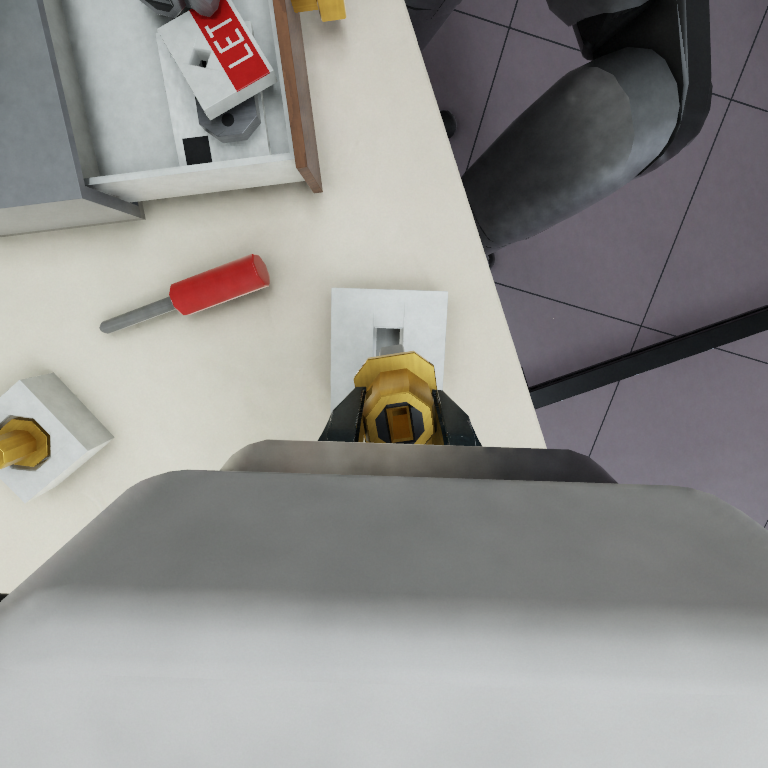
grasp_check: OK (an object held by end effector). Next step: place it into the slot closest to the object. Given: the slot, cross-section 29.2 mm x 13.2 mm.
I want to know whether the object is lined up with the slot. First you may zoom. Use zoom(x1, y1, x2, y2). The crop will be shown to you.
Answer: zoom(290, 300, 440, 450)
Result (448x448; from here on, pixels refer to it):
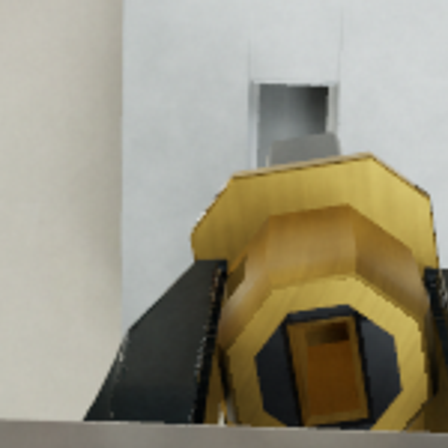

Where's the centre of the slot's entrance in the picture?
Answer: (291, 173)

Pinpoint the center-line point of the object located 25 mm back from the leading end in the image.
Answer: (320, 277)

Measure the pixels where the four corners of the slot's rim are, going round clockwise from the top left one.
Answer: (251, 80), (337, 82), (330, 263), (246, 261)

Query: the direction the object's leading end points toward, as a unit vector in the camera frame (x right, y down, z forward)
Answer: [0.01, -0.28, 0.96]

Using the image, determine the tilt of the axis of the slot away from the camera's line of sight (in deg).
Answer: 7.6

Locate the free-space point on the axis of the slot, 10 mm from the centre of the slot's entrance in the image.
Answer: (291, 181)

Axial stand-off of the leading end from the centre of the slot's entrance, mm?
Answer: Hard to tell when looking along the axis: probably 13 to 36 mm. A look from the side would help.

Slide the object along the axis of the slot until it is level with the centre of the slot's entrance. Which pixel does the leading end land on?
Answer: (313, 192)

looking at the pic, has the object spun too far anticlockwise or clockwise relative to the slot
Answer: anticlockwise

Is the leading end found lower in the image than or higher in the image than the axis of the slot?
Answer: Lower

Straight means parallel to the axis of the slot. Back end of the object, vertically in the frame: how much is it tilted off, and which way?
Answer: 5.2°, down

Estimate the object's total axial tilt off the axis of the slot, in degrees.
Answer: 5.2
